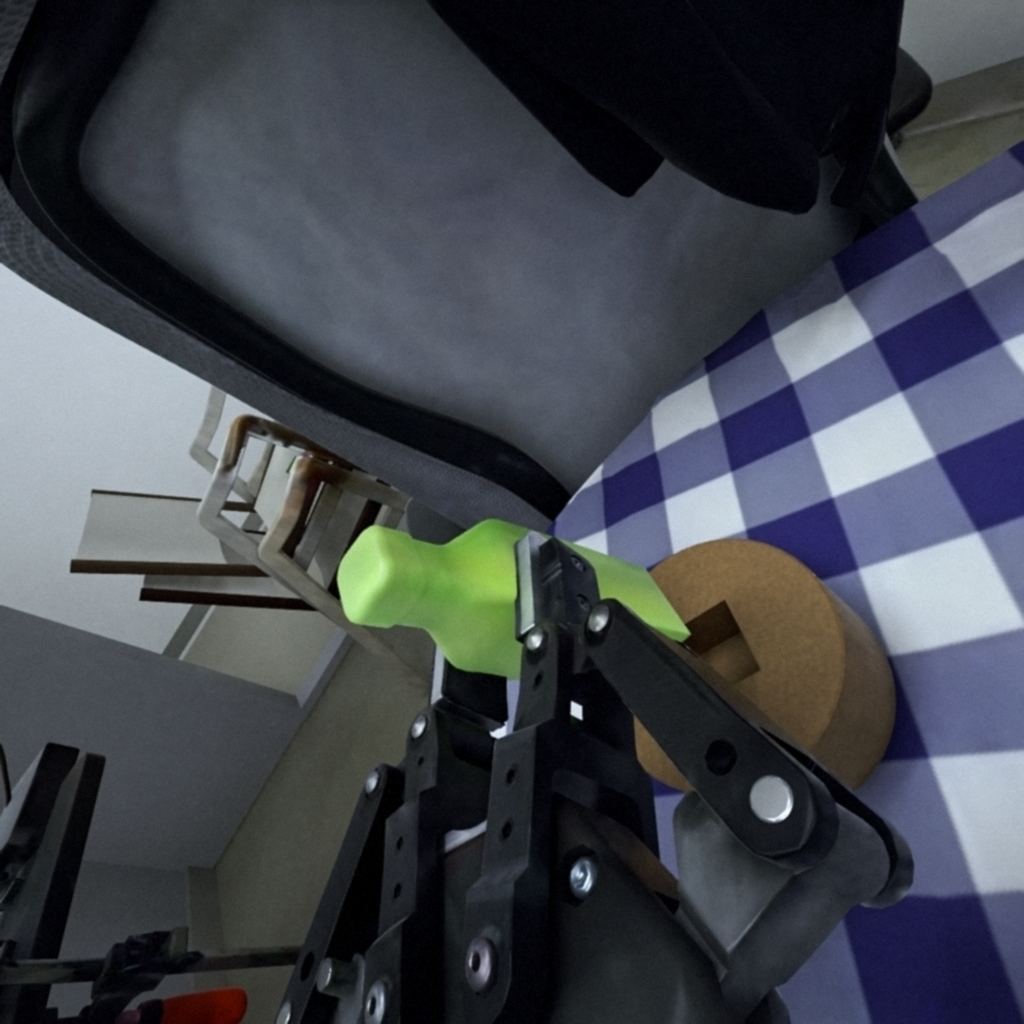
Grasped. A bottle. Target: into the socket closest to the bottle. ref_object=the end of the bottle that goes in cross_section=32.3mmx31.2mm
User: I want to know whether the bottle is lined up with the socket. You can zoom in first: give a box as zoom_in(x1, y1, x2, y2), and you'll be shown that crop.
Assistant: zoom_in(310, 400, 850, 940)
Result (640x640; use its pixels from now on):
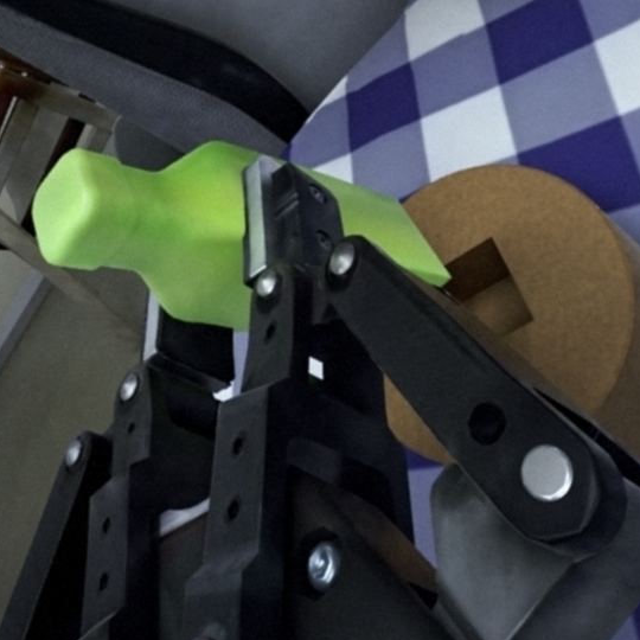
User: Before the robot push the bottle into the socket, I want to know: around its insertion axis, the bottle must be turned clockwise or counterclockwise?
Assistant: Clockwise
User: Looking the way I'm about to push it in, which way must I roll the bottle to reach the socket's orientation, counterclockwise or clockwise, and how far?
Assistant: Clockwise, 6°.
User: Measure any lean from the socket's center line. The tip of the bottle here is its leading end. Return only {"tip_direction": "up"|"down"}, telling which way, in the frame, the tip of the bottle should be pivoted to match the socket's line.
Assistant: {"tip_direction": "down"}
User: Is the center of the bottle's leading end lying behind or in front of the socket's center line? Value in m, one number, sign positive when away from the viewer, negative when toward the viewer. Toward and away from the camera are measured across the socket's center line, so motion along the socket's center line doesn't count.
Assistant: 0.0048
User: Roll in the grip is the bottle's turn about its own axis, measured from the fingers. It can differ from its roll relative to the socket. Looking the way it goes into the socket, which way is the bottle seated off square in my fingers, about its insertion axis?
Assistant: Counterclockwise
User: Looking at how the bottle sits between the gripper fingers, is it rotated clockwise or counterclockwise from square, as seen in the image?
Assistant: Counterclockwise
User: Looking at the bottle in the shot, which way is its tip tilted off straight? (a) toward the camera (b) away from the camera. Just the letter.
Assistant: b
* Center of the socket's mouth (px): (468, 301)
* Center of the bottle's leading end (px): (391, 269)
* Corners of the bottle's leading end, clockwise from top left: (336, 262), (400, 201), (454, 278), (381, 340)
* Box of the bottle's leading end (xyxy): [336, 201, 454, 340]
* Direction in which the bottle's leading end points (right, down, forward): [0.70, 0.24, 0.67]
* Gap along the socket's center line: 0.0360 m
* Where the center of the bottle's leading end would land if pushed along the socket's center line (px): (451, 305)
